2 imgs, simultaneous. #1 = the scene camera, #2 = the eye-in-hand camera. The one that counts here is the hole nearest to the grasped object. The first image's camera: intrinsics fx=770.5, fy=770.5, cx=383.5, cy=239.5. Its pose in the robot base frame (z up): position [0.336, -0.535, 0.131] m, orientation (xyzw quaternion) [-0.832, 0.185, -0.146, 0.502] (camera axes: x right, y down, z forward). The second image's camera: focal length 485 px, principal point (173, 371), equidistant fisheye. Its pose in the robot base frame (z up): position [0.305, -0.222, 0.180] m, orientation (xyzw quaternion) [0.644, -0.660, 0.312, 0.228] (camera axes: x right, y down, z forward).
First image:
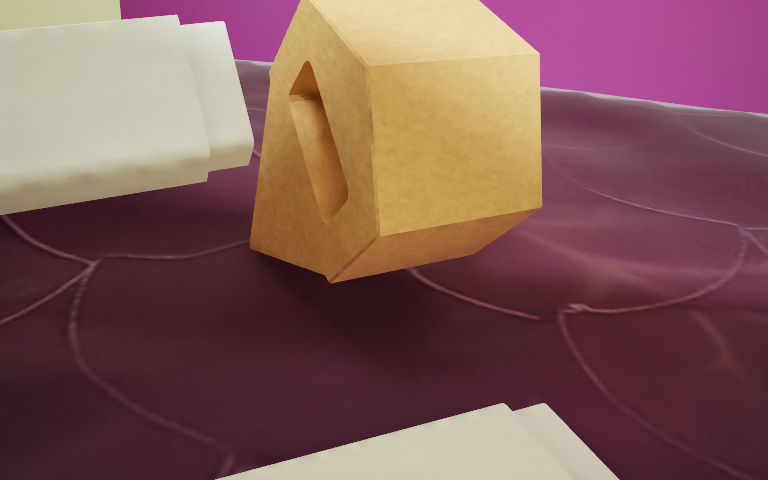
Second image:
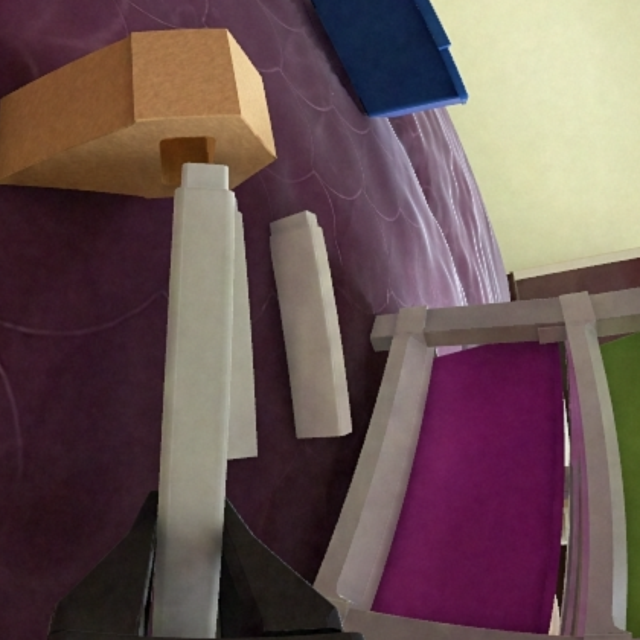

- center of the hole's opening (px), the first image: (316, 143)
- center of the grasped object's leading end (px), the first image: (235, 94)
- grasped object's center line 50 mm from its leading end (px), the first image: (21, 121)
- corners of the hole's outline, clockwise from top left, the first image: (308, 54), (350, 196), (324, 228), (286, 97)
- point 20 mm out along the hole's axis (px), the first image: (242, 152)
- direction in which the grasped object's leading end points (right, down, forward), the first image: [0.93, -0.19, 0.32]
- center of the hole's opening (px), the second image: (186, 162)
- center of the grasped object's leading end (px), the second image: (202, 186)
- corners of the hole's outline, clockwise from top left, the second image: (158, 138), (216, 135), (210, 182), (161, 185)
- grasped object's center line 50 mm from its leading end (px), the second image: (197, 312)
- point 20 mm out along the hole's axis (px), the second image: (190, 204)
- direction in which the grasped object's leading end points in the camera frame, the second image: [0.05, -0.99, 0.11]
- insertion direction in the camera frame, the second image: [-0.07, -0.99, 0.10]
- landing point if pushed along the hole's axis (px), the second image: (198, 144)
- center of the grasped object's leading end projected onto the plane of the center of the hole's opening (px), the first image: (307, 88)
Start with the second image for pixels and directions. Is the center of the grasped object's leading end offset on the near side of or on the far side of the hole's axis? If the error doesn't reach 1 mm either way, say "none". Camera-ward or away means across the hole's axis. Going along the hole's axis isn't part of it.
near side
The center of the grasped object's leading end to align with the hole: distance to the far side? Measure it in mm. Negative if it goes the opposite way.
14
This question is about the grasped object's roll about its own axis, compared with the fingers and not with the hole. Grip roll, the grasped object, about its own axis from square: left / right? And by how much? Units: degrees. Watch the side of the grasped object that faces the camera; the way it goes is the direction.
left, 1°
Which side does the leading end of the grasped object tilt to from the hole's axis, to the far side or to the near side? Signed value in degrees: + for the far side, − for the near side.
1
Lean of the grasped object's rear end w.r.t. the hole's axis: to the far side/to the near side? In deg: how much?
near side, 1°
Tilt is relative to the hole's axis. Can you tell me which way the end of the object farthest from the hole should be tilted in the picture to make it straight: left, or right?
Right
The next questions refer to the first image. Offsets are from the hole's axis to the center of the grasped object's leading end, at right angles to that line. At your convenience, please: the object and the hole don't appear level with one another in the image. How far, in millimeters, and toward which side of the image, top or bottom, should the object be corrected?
Toward the bottom, 14 mm
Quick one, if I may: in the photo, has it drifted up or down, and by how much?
Up, 14 mm
